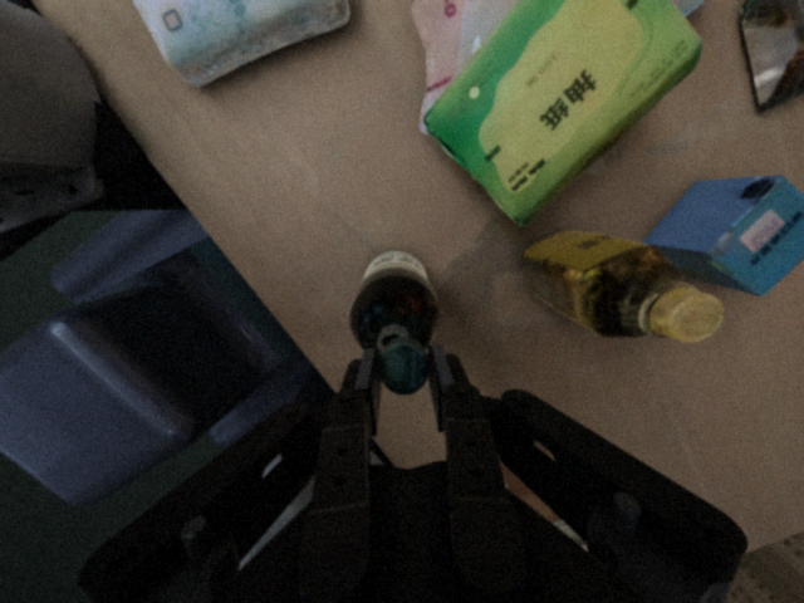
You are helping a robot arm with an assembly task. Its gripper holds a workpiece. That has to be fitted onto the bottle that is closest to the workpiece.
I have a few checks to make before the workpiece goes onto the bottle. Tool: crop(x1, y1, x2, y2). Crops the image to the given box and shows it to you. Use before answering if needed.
crop(350, 300, 480, 430)
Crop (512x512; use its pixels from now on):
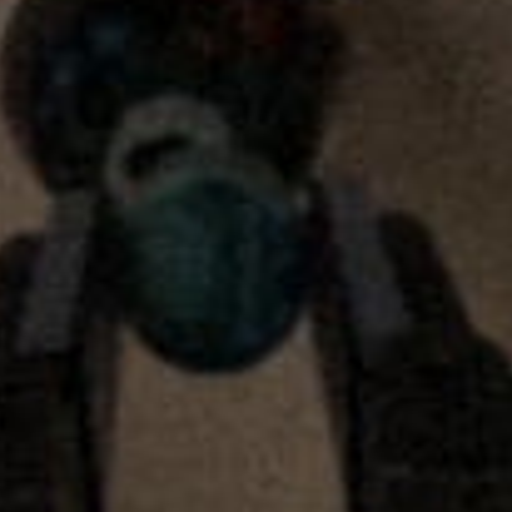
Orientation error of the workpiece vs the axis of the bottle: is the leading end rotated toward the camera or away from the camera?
Away
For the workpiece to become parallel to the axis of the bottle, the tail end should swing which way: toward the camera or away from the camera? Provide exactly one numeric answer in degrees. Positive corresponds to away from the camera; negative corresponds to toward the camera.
12
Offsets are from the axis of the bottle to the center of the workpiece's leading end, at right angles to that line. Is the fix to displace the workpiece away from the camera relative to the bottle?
Yes
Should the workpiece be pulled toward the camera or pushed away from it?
pushed
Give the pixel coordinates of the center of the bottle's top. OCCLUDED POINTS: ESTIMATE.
[172, 185]
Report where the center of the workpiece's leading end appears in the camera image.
[211, 236]
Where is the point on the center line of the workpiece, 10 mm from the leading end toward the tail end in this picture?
[210, 261]
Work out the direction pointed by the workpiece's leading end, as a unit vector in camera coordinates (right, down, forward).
[0.01, -0.10, 0.99]
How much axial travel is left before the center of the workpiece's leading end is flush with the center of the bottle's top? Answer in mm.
21.7 mm
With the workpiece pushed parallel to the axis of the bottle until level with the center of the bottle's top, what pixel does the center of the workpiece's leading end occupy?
[208, 164]
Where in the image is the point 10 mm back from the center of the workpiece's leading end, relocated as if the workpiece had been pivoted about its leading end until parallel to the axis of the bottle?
[212, 277]
